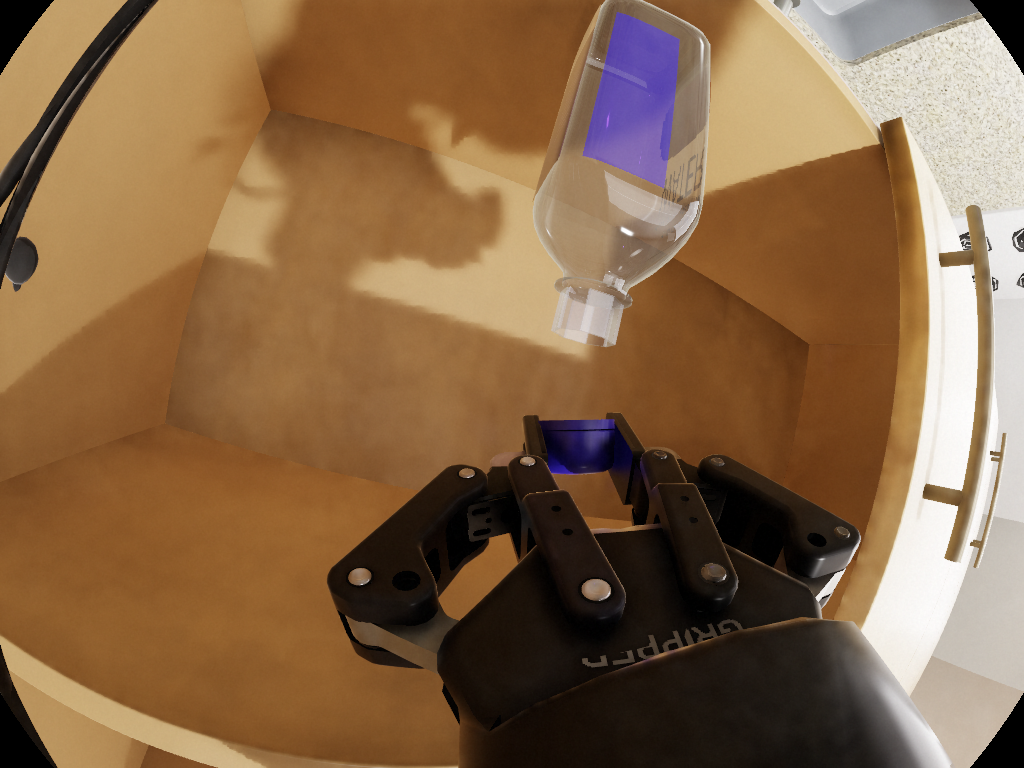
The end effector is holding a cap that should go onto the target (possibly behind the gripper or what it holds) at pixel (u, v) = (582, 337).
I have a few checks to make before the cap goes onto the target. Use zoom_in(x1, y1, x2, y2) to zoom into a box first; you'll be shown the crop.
zoom_in(450, 270, 690, 510)
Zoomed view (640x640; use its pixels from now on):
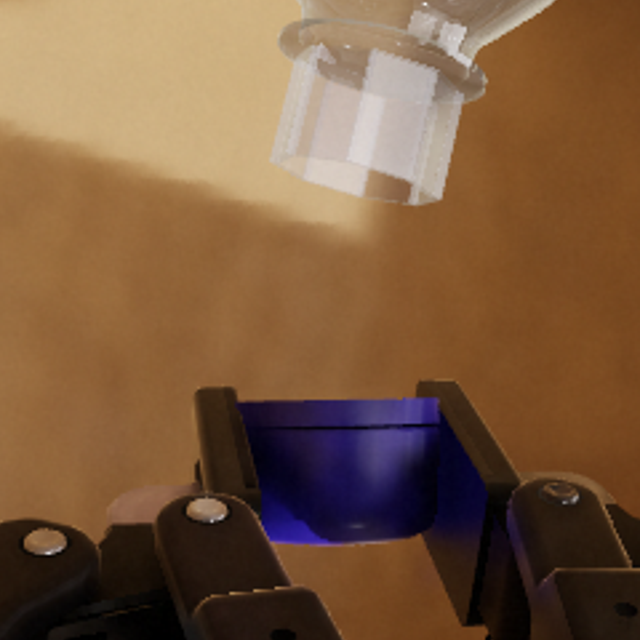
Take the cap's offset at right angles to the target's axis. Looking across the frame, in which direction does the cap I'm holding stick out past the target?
To the right.
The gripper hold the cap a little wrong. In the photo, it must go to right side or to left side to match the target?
Left side
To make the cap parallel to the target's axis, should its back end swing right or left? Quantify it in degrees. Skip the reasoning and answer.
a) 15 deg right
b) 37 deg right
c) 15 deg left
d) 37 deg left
c
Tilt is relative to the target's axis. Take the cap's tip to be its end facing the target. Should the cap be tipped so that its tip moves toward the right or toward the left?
Its tip should move toward the right.
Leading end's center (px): (334, 400)
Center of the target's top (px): (354, 180)
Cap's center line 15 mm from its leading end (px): (335, 501)
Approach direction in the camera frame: [0.25, -0.97, 0.04]
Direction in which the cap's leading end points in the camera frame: [-0.01, -1.00, 0.09]
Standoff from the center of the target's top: 32 mm
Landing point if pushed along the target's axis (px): (385, 194)
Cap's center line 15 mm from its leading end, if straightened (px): (308, 498)
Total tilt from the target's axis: 15 deg
